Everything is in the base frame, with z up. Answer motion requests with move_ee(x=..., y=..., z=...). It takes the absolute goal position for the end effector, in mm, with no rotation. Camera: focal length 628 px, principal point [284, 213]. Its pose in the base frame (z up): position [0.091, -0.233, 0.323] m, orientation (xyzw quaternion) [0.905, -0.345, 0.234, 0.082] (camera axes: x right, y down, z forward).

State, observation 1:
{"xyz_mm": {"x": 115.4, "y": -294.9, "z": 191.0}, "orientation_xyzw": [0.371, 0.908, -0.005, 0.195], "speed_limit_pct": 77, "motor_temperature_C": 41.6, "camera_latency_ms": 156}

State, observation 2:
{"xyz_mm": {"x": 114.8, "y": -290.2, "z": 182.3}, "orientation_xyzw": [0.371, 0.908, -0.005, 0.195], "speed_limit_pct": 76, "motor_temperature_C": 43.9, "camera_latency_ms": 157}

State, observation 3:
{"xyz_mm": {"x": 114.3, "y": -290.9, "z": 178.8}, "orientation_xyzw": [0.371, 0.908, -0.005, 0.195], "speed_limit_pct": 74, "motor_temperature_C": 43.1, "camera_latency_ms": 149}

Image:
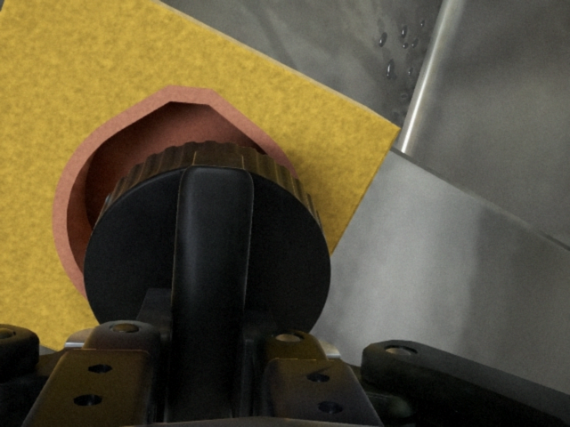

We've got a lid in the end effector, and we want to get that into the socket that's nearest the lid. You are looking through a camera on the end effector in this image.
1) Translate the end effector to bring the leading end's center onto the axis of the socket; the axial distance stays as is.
move_ee(x=110.8, y=-281.3, z=176.9)
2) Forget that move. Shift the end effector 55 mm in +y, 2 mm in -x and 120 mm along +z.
move_ee(x=112.3, y=-235.9, z=298.8)
